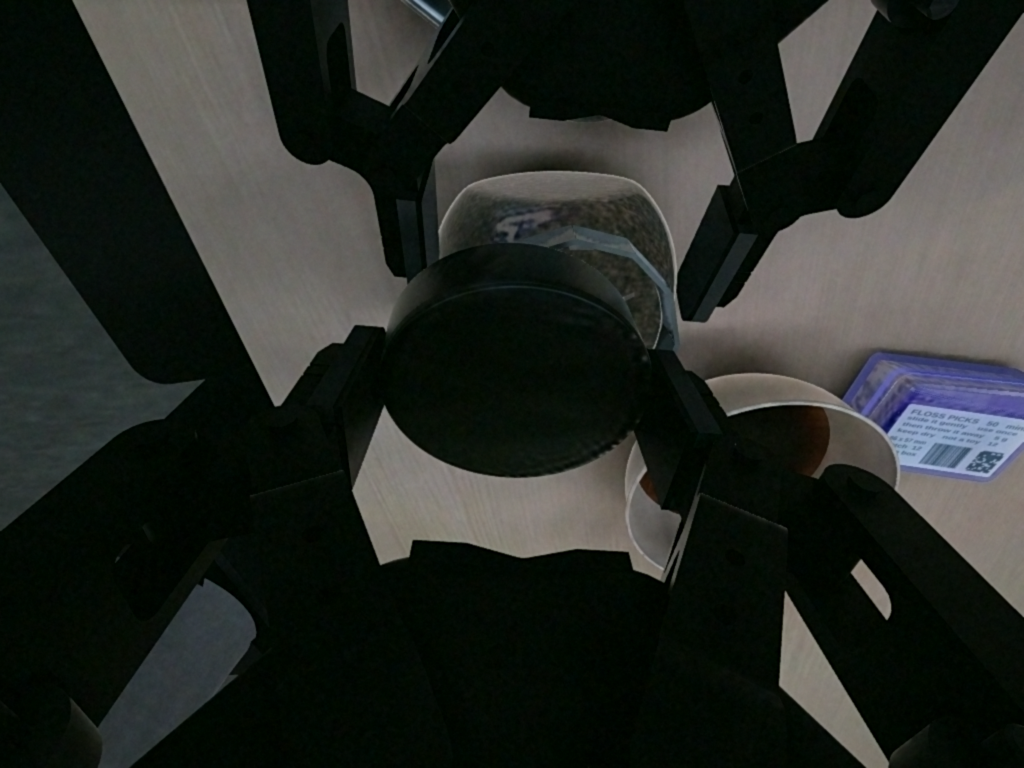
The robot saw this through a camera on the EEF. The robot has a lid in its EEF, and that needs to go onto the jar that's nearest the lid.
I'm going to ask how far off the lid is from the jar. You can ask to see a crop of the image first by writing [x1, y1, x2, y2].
[270, 0, 880, 610]
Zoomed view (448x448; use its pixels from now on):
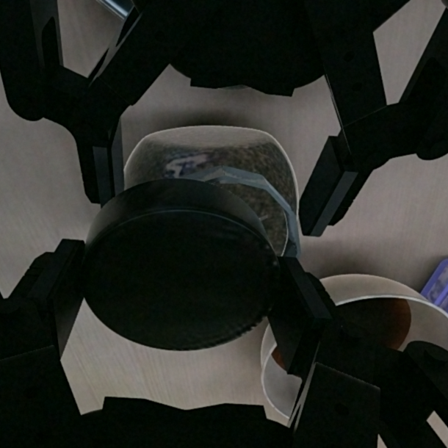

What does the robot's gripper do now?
Tilt the lid's rear end 9.8° toward the viewer, pivoting on its leading end. Shift the lid 17.3 mm to the right and 2.5 mm away from the viewer. Then slide it straight on.
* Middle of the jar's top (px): (221, 254)
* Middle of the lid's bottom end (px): (177, 261)
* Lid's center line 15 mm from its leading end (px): (176, 289)
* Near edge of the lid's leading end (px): (167, 177)
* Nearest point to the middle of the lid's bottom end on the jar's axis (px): (223, 264)
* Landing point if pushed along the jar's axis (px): (177, 251)
